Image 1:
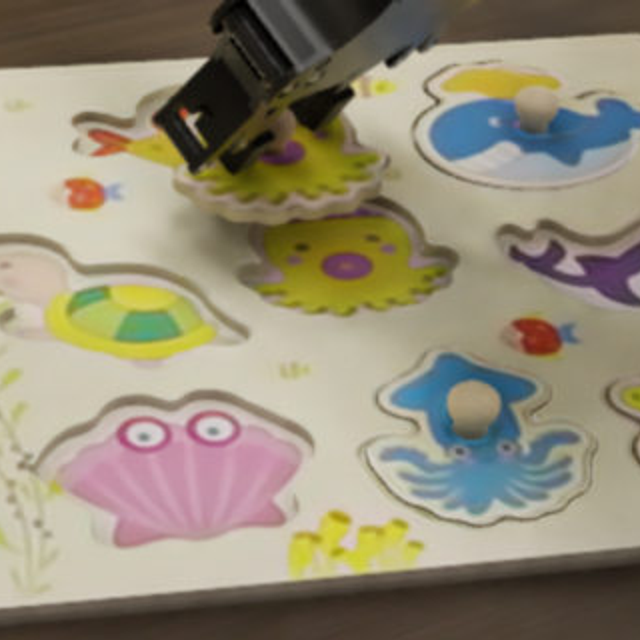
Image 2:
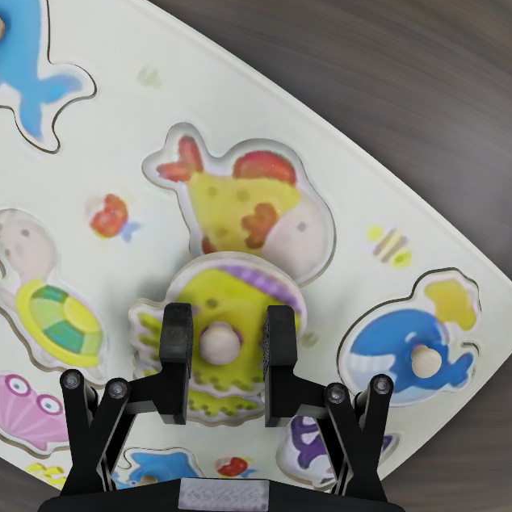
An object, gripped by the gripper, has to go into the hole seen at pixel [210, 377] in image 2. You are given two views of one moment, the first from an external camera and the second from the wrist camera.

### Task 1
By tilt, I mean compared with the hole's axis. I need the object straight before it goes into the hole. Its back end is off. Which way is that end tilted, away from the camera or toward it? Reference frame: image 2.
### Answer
Away from the camera.

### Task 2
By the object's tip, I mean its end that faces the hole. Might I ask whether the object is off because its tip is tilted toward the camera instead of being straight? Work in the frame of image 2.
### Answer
Yes

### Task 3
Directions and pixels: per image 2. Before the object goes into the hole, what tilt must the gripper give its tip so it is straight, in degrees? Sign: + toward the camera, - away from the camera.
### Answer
-3°

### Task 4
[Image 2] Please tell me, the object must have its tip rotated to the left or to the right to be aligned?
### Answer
To the left.

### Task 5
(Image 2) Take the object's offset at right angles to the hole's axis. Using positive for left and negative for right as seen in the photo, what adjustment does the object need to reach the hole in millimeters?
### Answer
+3.3 mm

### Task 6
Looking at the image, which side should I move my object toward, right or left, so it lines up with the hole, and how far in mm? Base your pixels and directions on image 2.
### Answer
Left, 3.3 mm

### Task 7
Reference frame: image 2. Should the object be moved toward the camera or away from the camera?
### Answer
away from the camera

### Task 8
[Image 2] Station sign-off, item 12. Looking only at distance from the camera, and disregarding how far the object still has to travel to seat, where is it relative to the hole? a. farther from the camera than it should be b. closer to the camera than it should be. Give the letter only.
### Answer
b

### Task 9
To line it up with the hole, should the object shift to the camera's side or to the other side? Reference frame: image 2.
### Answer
the other side
